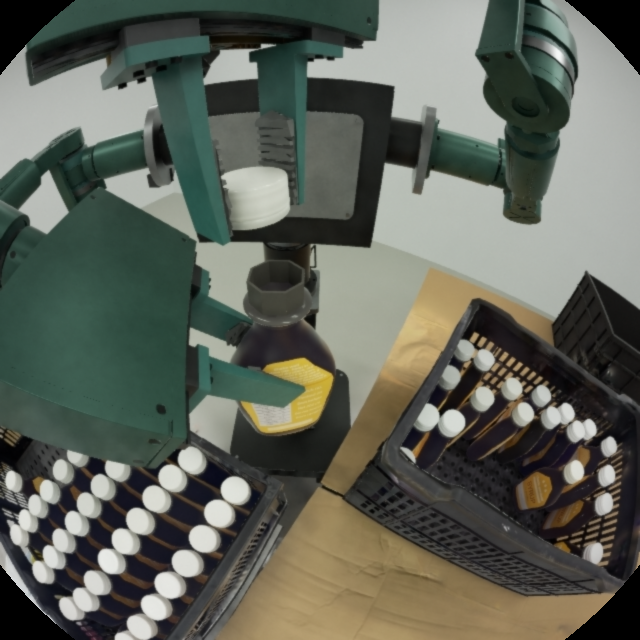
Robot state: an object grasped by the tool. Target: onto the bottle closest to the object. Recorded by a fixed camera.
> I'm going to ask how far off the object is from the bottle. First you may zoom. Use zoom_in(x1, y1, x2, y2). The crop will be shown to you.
zoom_in(190, 150, 380, 340)
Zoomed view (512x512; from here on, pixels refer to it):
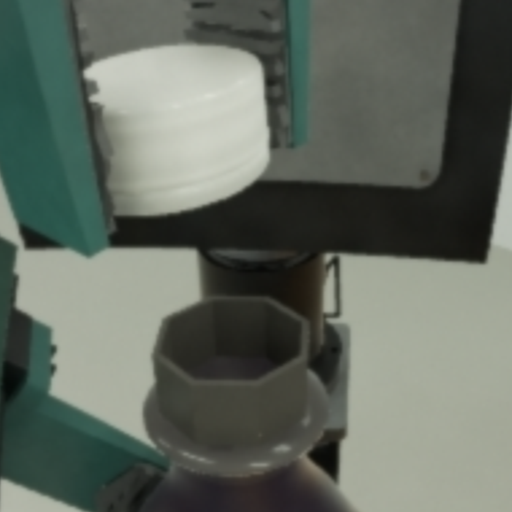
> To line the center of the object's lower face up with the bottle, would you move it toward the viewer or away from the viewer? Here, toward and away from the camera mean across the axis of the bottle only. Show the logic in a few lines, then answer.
Leading end at x=167, y=168, bottle at x=232, y=335
Gap along the axis ≈ 31.1 mm
Pushed straight on, it lands at x=179, y=309
Its miss has a component of 30.8 px away from the viewer
Scale that way ≈ 2.83 px/mm
Offset = 30.8 / 2.83 = 10.9 mm
Final answer: toward
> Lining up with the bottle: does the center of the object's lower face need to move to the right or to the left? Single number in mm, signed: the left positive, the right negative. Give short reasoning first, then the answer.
Leading end at x=167, y=168, bottle at x=232, y=335
Gap along the axis ≈ 31.1 mm
Pushed straight on, it lands at x=179, y=309
Its miss has a component of 50.2 px to the left
Scale that way ≈ 5.05 px/mm
Offset = 50.2 / 5.05 = 9.9 mm
Final answer: -9.9
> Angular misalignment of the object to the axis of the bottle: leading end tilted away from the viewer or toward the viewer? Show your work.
If it were straight, the object would be seen about 68° from end-on
It's seen about 66° from end-on
Its tail end leans 68 - 66 = 2° toward the viewer, so its leading end points away from the viewer
Final answer: away
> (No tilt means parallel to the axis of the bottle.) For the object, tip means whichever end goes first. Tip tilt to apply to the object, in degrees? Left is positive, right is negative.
+3°
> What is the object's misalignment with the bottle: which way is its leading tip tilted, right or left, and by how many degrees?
Right, 3 degrees
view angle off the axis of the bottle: 55 degrees
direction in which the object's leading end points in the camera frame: [0.00, 0.68, 0.73]
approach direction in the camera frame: [-0.05, 0.71, 0.70]
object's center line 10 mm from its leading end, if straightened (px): x=163, y=117
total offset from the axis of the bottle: 14.7 mm
